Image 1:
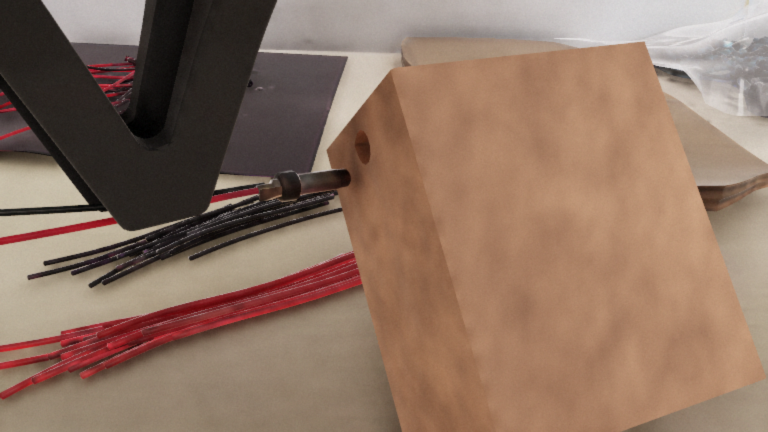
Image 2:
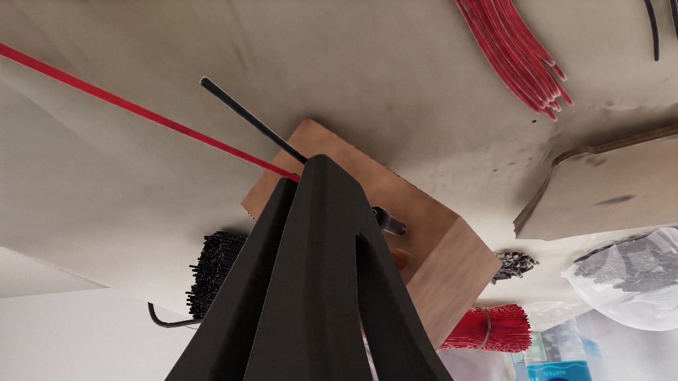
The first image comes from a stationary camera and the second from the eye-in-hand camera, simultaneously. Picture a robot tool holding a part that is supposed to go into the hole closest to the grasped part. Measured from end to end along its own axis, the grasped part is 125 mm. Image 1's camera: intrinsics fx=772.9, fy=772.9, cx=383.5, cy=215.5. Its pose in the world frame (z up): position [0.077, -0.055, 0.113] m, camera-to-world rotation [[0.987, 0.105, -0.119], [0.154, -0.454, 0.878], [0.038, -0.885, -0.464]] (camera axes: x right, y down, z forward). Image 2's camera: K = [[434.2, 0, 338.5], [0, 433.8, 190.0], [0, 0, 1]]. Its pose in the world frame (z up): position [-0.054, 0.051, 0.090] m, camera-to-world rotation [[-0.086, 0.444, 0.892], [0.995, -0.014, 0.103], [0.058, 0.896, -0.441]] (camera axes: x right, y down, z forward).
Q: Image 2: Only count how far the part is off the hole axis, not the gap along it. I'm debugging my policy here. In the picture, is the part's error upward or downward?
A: Upward
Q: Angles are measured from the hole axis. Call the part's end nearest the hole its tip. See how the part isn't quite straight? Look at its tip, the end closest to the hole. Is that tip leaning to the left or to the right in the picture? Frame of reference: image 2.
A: Right
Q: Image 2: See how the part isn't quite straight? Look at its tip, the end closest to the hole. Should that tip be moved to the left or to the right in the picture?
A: Left
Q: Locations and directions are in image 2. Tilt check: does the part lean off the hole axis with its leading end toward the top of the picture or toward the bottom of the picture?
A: Up
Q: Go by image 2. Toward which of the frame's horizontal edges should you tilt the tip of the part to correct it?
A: Toward the bottom edge
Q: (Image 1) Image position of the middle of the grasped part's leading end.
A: (348, 177)
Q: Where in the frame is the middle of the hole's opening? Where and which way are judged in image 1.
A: (362, 146)
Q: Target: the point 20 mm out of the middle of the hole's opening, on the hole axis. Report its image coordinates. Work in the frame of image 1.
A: (259, 162)
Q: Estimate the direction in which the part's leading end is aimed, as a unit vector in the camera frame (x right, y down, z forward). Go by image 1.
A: [0.86, -0.16, 0.49]
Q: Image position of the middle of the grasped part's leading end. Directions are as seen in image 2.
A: (401, 229)
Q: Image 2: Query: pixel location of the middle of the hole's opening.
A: (396, 259)
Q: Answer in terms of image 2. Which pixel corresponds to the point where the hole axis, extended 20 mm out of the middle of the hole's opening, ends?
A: (362, 239)
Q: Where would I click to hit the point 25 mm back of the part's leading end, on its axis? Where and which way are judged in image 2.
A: (350, 205)
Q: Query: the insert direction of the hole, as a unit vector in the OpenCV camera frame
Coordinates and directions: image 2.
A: [0.50, 0.36, 0.79]
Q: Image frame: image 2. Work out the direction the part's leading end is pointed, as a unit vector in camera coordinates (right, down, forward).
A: [0.56, 0.28, 0.78]
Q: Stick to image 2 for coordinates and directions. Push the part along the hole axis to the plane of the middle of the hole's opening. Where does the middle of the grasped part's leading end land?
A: (403, 231)
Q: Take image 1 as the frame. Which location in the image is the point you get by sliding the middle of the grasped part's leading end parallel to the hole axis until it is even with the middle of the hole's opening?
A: (355, 176)
